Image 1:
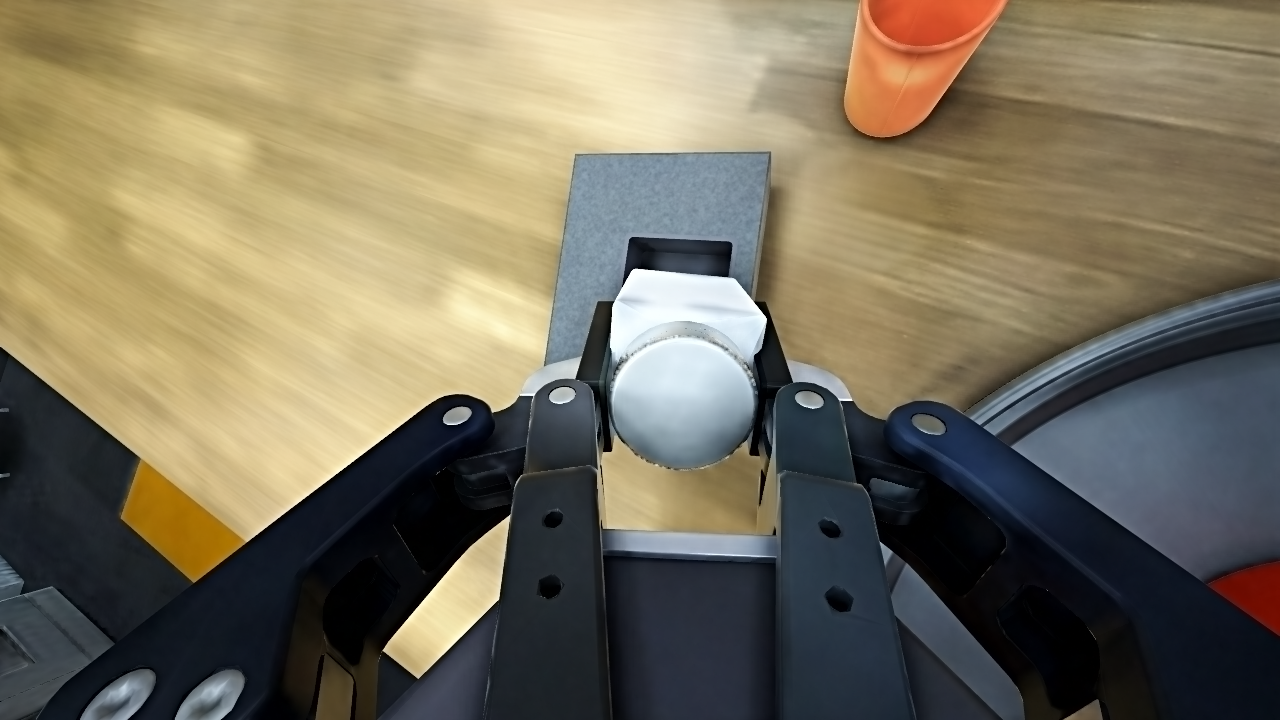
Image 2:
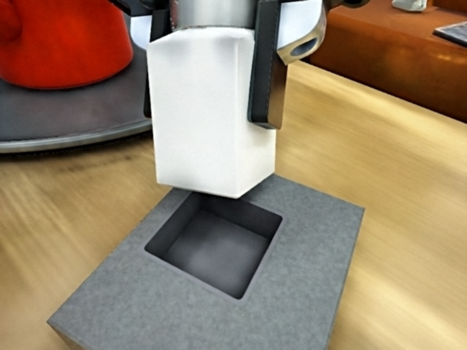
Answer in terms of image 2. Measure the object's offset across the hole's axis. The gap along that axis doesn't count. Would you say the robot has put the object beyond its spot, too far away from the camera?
Yes
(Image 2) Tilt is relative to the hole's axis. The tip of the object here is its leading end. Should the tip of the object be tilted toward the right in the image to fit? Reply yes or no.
no
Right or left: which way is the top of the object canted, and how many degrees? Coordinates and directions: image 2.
Left, 3 degrees
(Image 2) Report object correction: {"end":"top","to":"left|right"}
{"end":"top","to":"right"}
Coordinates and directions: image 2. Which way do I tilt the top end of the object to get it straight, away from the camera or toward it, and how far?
Toward the camera, 27 degrees
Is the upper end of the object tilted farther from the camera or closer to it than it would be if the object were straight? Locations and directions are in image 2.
farther
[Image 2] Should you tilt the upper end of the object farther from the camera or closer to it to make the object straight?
closer
